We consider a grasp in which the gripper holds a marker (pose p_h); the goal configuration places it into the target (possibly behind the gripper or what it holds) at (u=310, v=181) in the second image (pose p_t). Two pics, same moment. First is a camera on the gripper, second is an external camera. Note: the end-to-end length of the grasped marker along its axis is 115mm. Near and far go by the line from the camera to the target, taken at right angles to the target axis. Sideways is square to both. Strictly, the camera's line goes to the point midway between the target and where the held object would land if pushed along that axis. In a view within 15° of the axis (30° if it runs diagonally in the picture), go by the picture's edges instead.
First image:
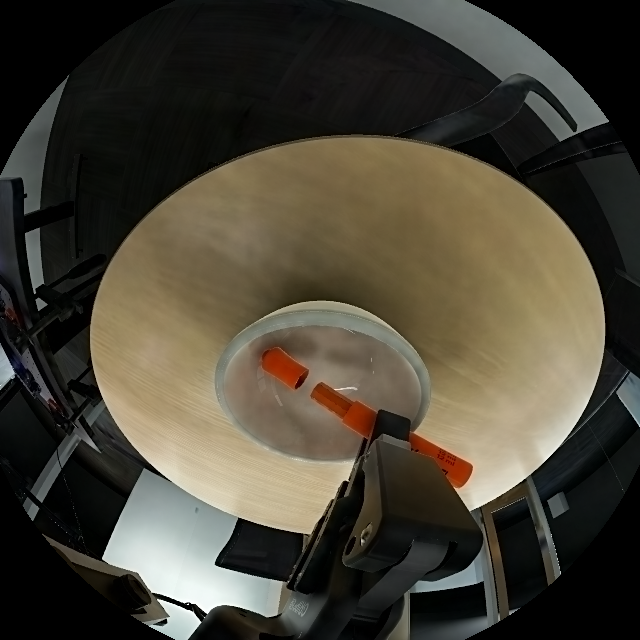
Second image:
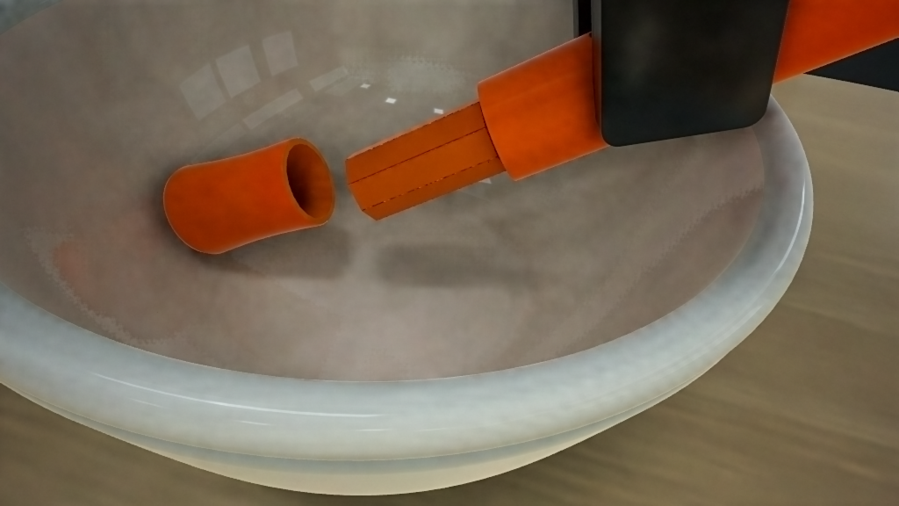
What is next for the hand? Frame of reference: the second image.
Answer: Swing the marker's back end 7 degrees toward the bottom of the picture, pivoting on its leading end. Shift the marker 0.004 m toward the top of the picture and 0.001 m further from the camera. Then slide it straight in.
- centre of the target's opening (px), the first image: [301, 379]
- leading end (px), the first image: [316, 390]
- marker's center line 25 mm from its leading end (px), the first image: [347, 410]
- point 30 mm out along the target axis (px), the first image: [339, 404]
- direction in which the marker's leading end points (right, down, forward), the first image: [-0.79, -0.43, 0.44]
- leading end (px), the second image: [365, 186]
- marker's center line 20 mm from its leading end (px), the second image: [461, 147]
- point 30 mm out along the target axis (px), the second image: [452, 142]
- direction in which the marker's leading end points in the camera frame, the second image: [-0.90, 0.31, 0.31]
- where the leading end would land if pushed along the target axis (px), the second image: [313, 200]
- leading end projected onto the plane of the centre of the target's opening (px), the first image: [302, 380]

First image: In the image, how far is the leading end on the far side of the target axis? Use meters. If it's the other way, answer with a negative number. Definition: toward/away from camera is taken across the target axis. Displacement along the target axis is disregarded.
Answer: +0.004

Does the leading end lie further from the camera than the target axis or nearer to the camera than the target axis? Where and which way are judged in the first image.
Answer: further
